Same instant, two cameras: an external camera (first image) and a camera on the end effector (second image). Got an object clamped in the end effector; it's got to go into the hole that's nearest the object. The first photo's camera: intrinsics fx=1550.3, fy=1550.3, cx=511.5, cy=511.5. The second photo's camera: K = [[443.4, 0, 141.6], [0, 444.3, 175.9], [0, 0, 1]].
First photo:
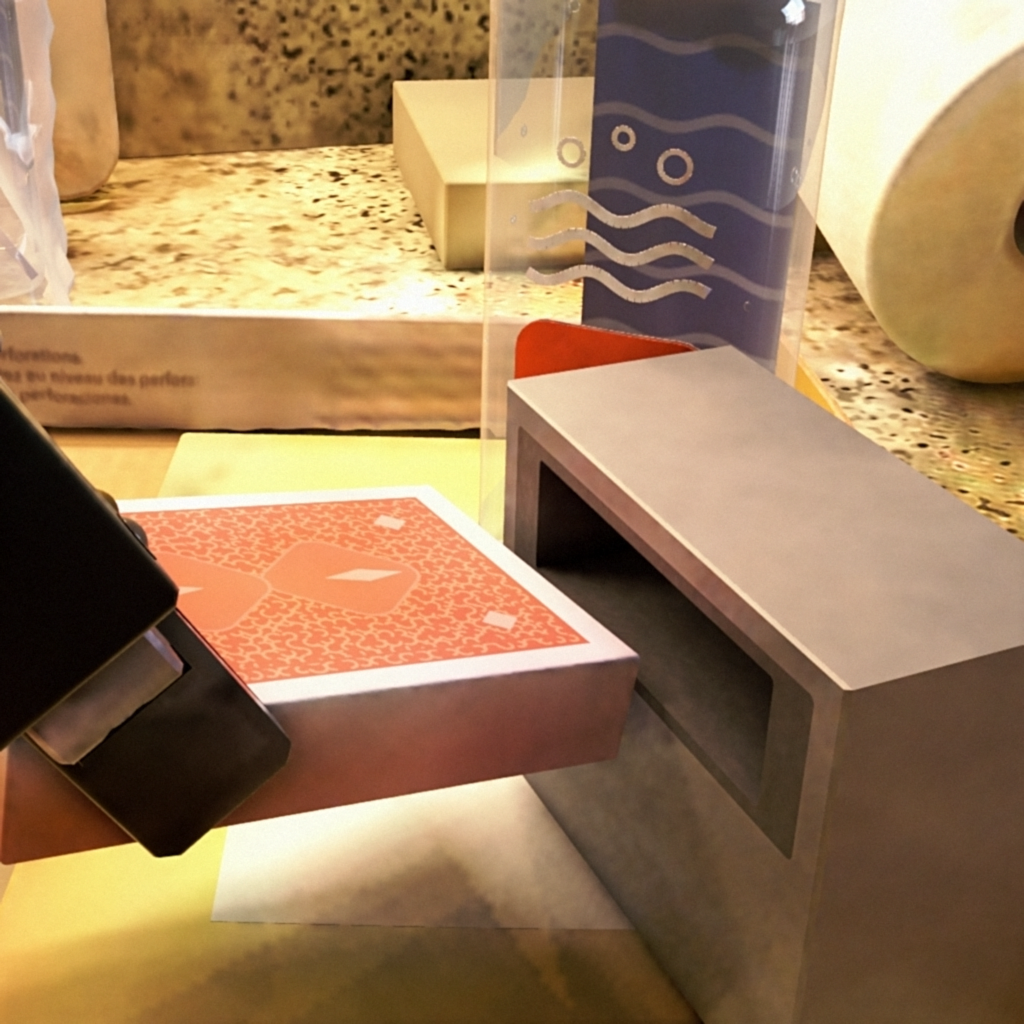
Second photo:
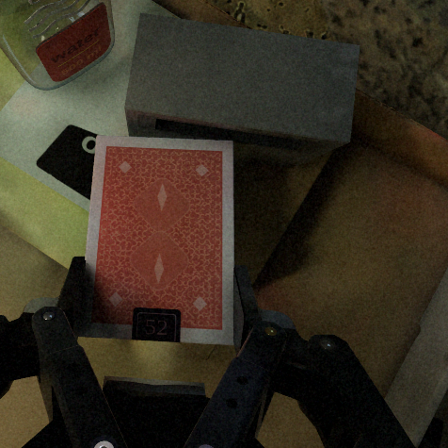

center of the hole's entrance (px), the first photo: [638, 615]
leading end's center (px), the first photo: [516, 609]
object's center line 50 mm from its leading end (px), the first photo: [232, 640]
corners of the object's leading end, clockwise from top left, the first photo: [430, 481], [643, 656], [619, 760], [415, 571]
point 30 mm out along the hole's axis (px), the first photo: [449, 658]
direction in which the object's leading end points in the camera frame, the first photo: [0.84, -0.06, 0.54]
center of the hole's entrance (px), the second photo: [228, 135]
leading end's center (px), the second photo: [164, 144]
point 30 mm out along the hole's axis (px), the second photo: [219, 198]
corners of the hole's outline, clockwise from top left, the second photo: [156, 118], [309, 141], [294, 150], [154, 129]
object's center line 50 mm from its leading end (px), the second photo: [160, 244]
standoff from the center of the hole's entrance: 5.9 mm
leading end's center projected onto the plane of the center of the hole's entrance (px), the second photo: [165, 132]
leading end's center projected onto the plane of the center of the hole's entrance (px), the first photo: [549, 602]
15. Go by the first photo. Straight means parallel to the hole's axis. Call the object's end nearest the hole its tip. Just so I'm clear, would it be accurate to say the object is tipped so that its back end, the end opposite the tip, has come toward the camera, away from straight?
Yes
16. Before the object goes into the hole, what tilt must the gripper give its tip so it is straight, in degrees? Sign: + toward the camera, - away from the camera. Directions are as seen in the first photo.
+11°
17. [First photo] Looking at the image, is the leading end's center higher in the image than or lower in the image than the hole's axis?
higher
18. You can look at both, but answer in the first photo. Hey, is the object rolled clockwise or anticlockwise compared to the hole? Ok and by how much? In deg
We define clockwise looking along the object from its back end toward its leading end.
anticlockwise, 2°
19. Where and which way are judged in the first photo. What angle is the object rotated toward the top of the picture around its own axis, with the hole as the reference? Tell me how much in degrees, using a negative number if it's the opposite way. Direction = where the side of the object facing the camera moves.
2
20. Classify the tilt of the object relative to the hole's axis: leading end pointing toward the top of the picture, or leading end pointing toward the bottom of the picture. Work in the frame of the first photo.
down
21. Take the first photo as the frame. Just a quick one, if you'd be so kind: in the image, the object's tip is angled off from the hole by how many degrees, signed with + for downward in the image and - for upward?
+5°
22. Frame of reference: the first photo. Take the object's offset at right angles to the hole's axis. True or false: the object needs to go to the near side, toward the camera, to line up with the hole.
True
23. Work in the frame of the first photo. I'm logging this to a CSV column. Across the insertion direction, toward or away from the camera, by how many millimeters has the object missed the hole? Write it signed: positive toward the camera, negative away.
-31.5
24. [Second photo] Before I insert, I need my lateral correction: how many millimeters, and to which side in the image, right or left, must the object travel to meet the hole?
29.7 mm, right
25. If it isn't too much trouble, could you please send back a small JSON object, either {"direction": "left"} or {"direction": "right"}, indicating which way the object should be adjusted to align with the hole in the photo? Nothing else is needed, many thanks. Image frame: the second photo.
{"direction": "right"}
